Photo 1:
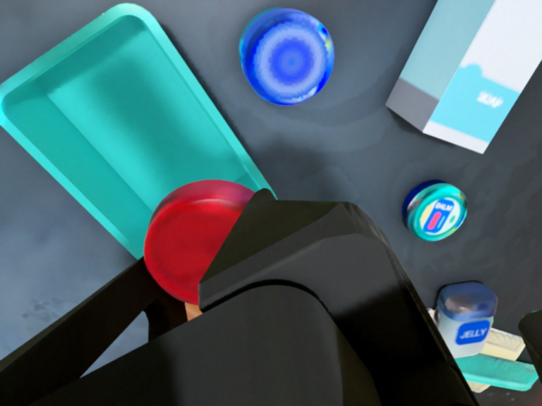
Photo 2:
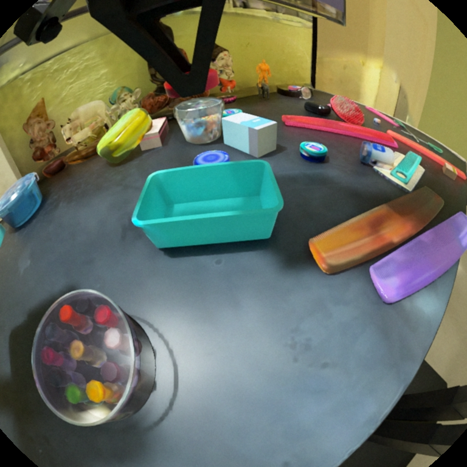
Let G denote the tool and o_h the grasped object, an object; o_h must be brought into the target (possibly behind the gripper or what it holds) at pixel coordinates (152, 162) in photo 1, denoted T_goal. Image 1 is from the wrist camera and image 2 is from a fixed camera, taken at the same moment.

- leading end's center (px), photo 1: (213, 235)
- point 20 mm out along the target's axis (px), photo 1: (152, 185)
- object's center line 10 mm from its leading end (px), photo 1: (213, 257)
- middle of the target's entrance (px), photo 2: (205, 186)
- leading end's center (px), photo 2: (193, 88)
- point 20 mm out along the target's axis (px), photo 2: (201, 164)
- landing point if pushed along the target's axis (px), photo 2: (207, 173)
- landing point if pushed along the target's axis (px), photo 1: (191, 139)

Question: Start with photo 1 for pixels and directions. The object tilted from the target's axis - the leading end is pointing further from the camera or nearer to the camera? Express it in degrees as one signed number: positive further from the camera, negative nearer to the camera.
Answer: +1

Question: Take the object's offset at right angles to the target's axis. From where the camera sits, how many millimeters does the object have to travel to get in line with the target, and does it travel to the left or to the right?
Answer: 17 mm, to the left

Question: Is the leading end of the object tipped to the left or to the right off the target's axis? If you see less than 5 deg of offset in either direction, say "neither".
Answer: right

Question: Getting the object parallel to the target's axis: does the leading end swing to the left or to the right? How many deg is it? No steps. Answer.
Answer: left, 7 deg

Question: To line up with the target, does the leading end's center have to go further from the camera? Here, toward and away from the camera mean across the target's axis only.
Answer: yes

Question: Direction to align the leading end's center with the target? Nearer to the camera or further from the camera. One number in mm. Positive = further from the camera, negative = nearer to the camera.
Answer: +8
